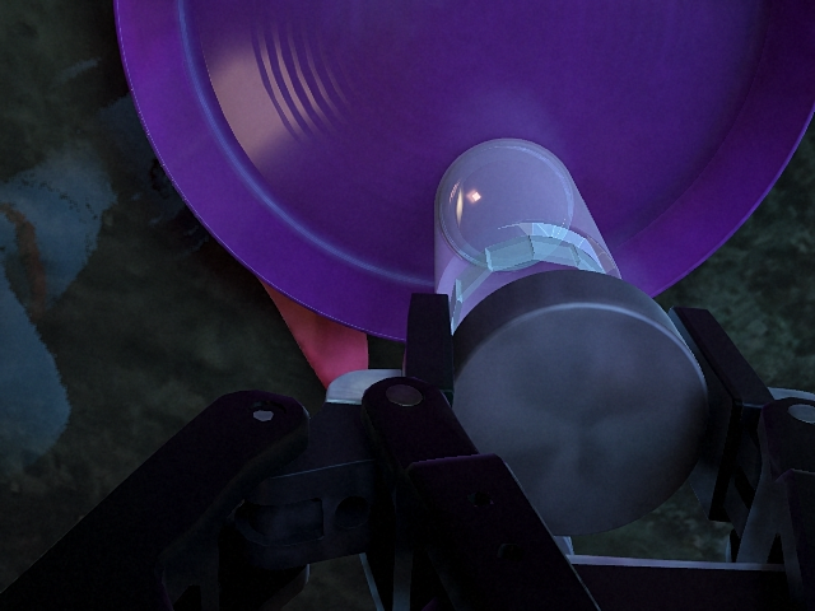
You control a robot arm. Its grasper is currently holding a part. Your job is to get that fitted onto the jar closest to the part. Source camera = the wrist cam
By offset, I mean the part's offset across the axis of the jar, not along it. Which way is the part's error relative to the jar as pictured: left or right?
Right
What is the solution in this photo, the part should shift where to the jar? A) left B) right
A
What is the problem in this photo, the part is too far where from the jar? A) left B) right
B
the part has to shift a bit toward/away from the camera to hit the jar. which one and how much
away, 6 mm
